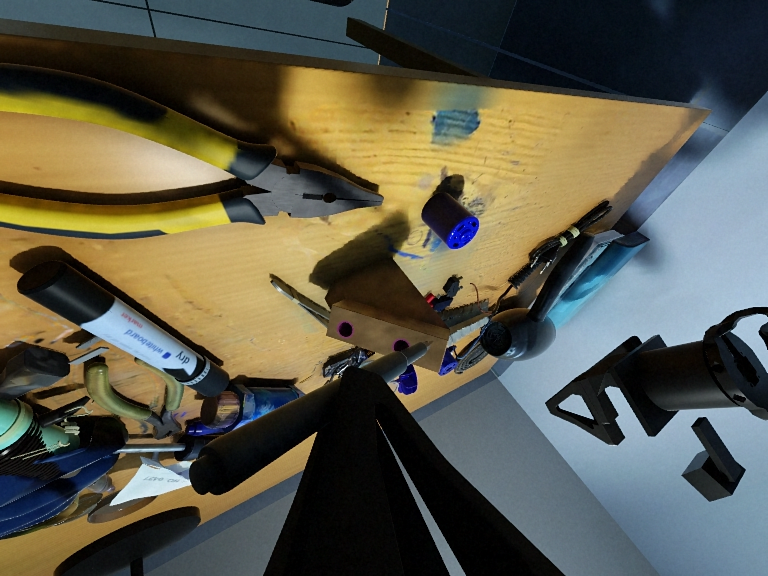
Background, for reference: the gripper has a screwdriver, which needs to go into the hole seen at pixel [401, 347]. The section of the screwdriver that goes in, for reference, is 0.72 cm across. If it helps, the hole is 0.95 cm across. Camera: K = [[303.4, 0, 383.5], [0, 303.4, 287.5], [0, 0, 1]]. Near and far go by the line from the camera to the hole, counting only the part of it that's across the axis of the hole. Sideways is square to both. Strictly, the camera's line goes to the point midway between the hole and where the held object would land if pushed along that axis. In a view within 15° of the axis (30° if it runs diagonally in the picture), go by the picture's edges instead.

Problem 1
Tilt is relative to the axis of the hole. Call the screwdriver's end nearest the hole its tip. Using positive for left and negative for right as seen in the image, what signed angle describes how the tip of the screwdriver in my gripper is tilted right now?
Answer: -14°
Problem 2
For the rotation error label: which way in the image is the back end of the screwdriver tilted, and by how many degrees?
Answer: Left, 14°
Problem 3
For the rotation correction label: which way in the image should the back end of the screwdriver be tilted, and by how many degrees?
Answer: Right, 14°
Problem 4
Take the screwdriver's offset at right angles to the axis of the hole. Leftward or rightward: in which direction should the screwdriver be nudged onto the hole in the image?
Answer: Leftward
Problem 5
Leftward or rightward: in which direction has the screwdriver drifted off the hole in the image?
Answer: Rightward
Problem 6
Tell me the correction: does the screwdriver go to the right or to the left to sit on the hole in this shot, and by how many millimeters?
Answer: To the left, 14.8 millimeters
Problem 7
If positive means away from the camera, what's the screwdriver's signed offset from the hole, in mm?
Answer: -12.7 mm
